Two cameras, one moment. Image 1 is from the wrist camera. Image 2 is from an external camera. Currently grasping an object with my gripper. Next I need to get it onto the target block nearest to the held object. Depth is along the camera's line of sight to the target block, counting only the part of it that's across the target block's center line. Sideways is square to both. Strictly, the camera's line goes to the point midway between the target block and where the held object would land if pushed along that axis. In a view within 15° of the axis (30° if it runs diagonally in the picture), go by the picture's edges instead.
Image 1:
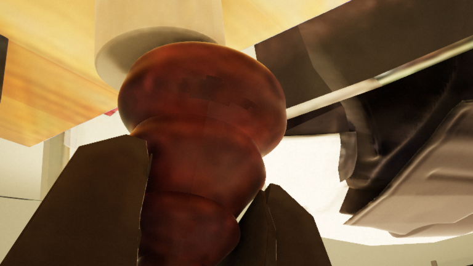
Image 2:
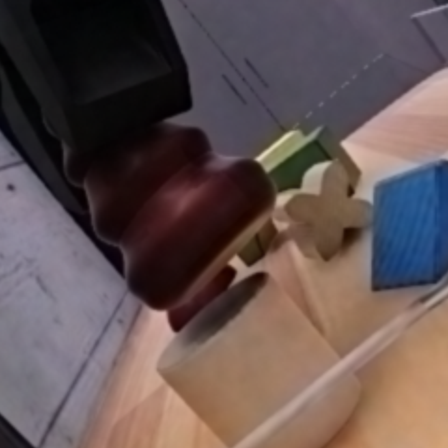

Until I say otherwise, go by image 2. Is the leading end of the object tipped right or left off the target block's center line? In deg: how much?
5° right
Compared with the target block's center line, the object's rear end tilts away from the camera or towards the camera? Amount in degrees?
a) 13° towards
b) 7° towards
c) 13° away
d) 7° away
c
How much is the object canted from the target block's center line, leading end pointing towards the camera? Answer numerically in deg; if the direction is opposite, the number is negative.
13
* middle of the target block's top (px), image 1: (162, 68)
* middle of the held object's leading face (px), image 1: (208, 85)
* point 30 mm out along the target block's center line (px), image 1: (168, 200)
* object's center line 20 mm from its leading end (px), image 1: (192, 171)
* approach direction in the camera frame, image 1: [-0.10, -0.90, 0.43]
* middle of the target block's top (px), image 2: (209, 318)
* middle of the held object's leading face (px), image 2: (225, 258)
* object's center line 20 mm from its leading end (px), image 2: (150, 183)
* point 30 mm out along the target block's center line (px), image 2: (106, 197)
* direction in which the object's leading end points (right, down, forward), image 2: [0.71, 0.70, 0.13]
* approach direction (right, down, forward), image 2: [0.59, 0.73, 0.35]
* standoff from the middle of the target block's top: 7.3 mm
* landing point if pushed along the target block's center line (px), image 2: (250, 288)
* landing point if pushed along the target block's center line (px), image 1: (205, 55)
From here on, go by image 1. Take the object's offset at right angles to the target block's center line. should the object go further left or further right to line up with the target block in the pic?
further left
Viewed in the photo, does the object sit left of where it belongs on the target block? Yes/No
No
